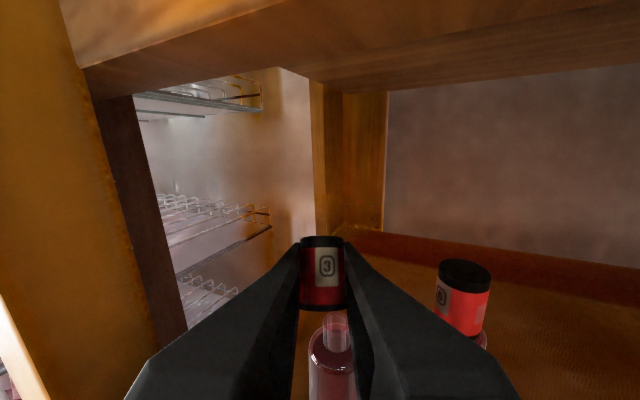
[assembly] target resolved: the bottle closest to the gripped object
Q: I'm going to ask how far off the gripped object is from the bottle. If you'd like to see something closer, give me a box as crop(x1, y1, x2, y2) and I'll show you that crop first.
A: crop(240, 210, 410, 380)
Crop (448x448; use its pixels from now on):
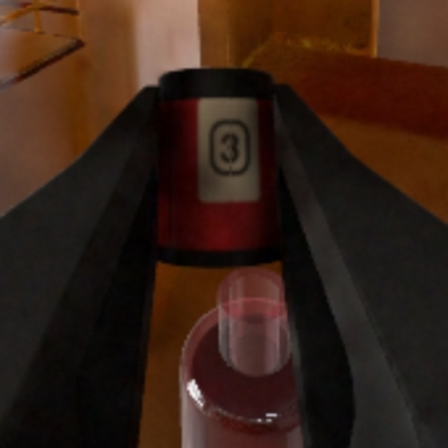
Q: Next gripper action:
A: Swing the gripped object's top 32.8 degrees toward the viewer, pivoting on its lower end. Move the gripped object 6.2 mm to the right. Then push it straight on.
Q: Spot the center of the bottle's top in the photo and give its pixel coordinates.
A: [254, 293]
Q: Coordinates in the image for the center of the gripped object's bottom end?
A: [218, 257]
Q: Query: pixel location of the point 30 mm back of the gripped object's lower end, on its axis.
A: [216, 84]
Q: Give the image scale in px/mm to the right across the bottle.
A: 5.6
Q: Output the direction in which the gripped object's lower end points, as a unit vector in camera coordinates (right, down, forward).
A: [0.01, 0.96, -0.29]
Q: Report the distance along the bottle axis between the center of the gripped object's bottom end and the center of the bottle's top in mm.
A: 8.1 mm
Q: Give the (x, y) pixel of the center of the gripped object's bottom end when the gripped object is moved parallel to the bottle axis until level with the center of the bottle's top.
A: [219, 295]
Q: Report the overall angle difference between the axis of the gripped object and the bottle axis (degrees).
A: 32.8 degrees
